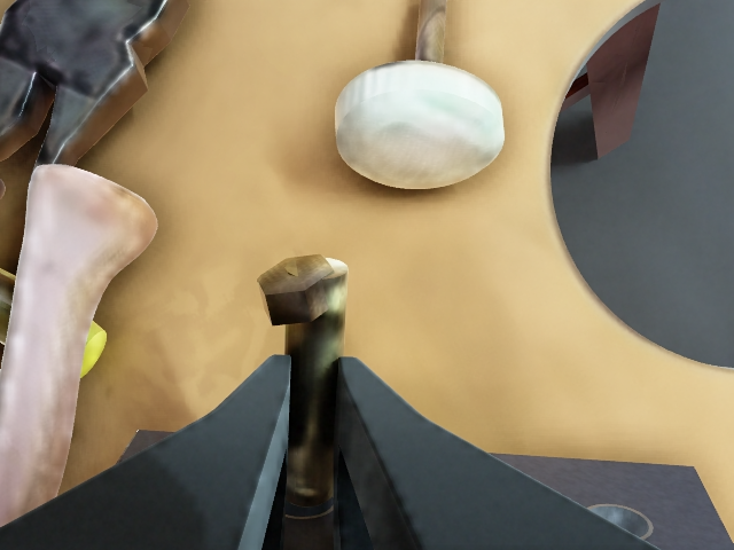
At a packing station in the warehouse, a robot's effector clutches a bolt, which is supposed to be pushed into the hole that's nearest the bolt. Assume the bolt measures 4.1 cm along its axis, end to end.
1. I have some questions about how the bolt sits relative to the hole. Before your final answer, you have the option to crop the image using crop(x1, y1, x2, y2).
crop(160, 280, 430, 550)
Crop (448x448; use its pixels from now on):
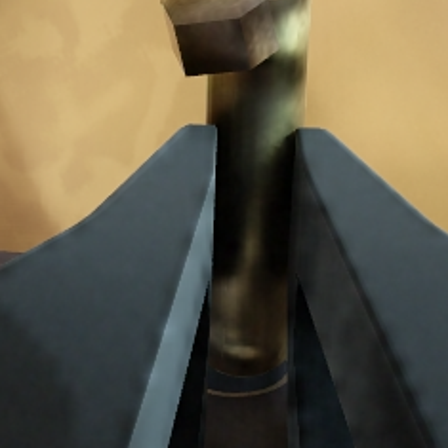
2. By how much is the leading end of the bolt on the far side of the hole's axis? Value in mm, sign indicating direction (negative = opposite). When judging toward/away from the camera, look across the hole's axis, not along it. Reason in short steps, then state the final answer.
Leading end at (243, 357), hole at (236, 365)
Gap along the axis ≈ 1.0 mm
Pushed straight in, it lands at (243, 366)
Its miss has a component of 0.3 px towards the camera
Scale that way ≈ 6.09 px/mm
Offset = 0.3 / 6.09 = 0.0 mm
So: 0.0
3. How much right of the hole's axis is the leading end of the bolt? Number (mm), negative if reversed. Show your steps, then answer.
Leading end at (243, 357), hole at (236, 365)
Gap along the axis ≈ 1.0 mm
Pushed straight in, it lands at (243, 366)
Its miss has a component of 7.1 px right
Scale that way ≈ 10.41 px/mm
Offset = 7.1 / 10.41 = 0.7 mm
So: 0.7
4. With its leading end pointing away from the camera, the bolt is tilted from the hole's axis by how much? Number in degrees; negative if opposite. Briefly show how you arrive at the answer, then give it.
If it were straight, the bolt would be seen about 56° from end-on
It's seen about 51° from end-on
Its rear end leans 56 - 51 = 5° towards the camera, so its leading end points away from the camera
So: 5
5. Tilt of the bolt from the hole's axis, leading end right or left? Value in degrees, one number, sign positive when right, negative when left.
-1
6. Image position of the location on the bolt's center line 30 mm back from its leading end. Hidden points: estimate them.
(249, 84)
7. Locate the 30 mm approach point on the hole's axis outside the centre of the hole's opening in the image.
(238, 81)
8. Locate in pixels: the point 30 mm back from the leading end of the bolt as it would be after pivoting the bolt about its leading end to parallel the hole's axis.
(246, 71)
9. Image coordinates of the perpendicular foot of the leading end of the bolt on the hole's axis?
(236, 357)
